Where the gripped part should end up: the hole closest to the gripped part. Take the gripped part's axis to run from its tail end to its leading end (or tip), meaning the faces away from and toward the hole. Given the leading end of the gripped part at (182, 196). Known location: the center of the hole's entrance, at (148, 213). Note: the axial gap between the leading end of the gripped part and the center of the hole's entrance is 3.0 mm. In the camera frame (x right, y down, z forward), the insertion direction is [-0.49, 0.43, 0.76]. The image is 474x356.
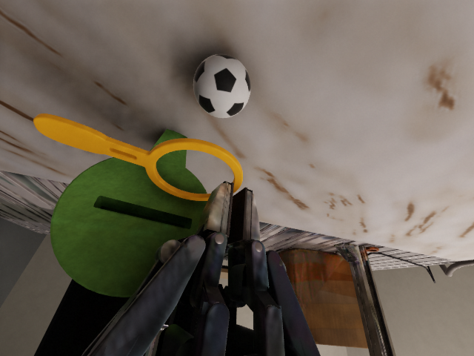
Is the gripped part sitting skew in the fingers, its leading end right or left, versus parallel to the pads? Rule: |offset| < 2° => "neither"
neither

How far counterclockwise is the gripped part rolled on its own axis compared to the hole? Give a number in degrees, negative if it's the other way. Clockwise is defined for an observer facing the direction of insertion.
1

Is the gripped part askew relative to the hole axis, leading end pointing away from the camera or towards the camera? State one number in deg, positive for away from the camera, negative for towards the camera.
-5

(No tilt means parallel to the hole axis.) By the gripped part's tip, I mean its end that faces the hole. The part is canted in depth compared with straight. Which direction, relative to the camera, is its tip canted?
Toward the camera

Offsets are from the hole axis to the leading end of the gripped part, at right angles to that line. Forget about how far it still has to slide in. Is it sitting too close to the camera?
No

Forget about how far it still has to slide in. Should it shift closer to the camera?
Yes
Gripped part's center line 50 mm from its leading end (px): (207, 159)
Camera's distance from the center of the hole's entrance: 14.4 cm
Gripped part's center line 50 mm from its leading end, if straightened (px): (205, 164)
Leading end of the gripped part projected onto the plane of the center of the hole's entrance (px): (181, 197)
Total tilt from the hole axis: 5°
